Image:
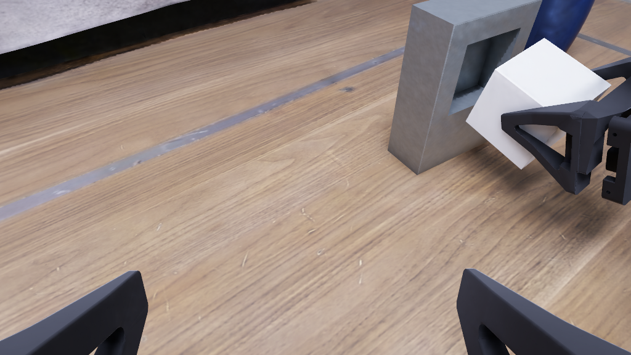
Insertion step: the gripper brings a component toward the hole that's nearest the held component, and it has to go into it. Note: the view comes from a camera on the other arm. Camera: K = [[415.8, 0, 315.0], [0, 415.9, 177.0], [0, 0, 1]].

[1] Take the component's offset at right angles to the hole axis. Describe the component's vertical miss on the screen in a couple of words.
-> Too far up
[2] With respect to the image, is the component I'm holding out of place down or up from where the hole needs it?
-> up
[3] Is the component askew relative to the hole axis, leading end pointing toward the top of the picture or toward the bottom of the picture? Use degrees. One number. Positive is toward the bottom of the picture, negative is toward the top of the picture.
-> -8.9
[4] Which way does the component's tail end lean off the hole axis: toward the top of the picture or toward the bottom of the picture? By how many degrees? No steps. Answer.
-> Down, 8.9°
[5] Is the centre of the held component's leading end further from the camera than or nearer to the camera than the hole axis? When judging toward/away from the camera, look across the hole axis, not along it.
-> Nearer
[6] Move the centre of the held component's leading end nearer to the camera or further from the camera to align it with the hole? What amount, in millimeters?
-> Further, 5.1 mm
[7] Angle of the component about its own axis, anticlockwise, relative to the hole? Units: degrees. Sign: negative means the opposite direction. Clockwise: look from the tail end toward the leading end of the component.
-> 7.8
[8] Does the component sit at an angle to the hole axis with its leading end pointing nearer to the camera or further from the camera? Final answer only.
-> Nearer
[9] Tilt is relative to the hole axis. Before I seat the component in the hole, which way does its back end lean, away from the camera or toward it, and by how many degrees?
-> Away from the camera, by 12.4 degrees.
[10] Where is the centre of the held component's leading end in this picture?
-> (503, 81)
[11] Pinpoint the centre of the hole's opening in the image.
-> (483, 72)
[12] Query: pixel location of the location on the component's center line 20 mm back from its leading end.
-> (521, 95)
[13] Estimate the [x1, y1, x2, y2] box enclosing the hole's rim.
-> [447, 27, 521, 116]
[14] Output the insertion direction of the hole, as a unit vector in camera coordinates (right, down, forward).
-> [-0.54, -0.58, 0.61]
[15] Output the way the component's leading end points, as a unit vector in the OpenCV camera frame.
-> [-0.60, -0.70, 0.38]
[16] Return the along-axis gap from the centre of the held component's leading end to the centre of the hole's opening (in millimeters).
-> 23.6 mm
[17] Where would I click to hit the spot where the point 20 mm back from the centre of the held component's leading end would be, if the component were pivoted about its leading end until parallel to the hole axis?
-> (522, 91)
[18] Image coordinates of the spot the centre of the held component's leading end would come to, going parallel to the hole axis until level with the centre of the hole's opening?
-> (481, 70)
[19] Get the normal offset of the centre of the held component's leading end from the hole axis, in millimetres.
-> 5.3 mm
